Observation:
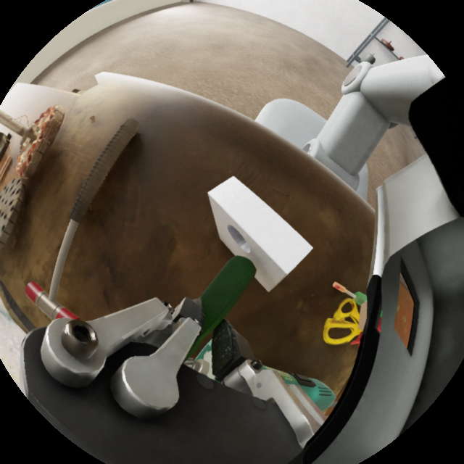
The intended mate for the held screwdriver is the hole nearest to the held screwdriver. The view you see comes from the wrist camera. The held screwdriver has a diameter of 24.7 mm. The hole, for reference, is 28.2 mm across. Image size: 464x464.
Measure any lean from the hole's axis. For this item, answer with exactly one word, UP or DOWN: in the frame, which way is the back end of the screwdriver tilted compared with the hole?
DOWN

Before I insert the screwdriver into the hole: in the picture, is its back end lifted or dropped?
Dropped

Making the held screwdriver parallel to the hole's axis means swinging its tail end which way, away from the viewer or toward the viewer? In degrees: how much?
Away, 11°
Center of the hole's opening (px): (238, 238)
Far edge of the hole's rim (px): (235, 242)
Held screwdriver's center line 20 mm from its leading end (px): (232, 280)
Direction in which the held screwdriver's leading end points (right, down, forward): [0.60, -0.67, 0.44]
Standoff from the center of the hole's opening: 5.5 mm
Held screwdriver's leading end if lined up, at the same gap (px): (233, 242)
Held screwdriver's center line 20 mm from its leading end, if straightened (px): (228, 277)
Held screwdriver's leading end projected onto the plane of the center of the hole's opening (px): (252, 257)
